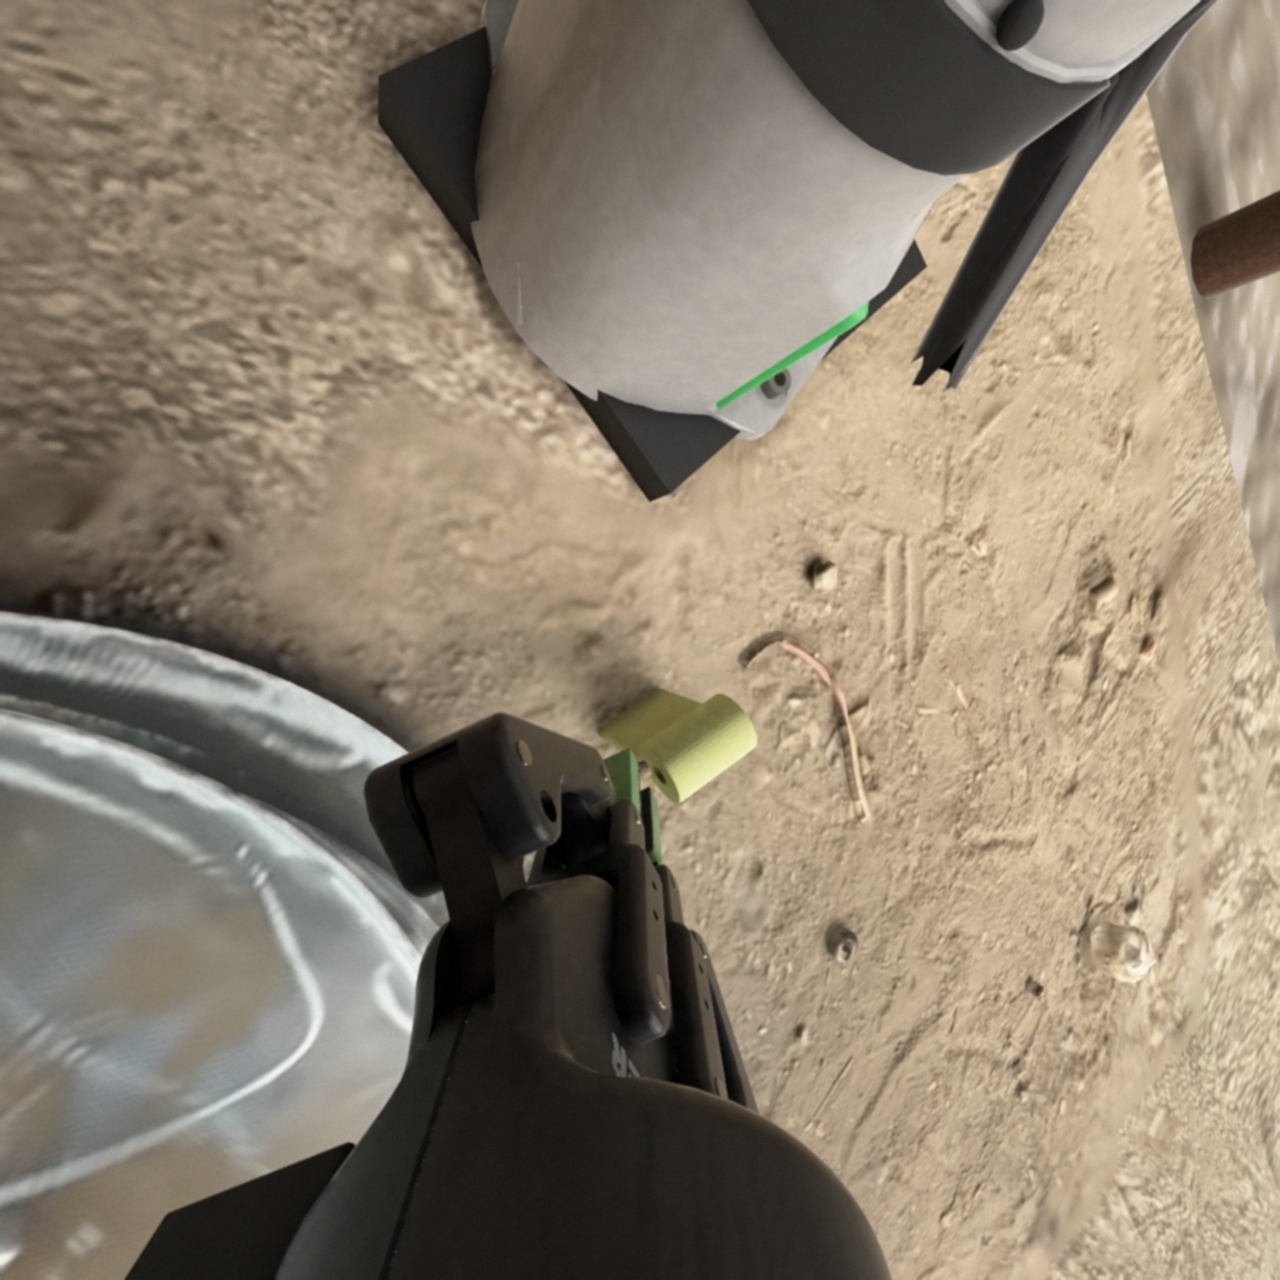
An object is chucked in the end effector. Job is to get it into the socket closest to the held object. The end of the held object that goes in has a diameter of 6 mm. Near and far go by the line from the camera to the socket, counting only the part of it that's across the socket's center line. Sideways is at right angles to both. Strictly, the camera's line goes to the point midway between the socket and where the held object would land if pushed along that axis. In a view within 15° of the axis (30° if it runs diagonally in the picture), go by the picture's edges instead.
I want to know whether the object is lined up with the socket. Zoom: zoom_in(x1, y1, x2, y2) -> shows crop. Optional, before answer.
zoom_in(600, 730, 700, 830)
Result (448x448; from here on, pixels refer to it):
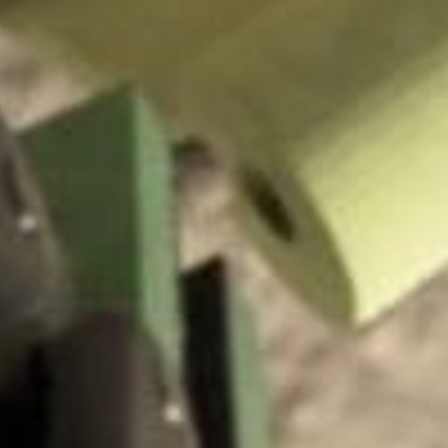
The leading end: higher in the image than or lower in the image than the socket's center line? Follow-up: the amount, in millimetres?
higher, 4 mm
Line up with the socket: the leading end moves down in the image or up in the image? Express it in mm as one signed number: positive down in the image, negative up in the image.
4
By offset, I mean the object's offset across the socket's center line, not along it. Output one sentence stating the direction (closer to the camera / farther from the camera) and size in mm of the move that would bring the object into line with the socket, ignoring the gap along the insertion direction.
Move it 2 mm farther from the camera.
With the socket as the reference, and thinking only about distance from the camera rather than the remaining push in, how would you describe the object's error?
Closer to the camera than the target
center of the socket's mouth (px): [263, 199]
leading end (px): [213, 164]
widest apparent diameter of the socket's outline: 109 px
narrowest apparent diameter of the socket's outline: 28 px
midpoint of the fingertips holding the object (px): [67, 263]
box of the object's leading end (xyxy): [192, 131, 235, 197]
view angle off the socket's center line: 75°
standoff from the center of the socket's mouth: 2 mm
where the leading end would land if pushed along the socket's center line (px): [238, 147]
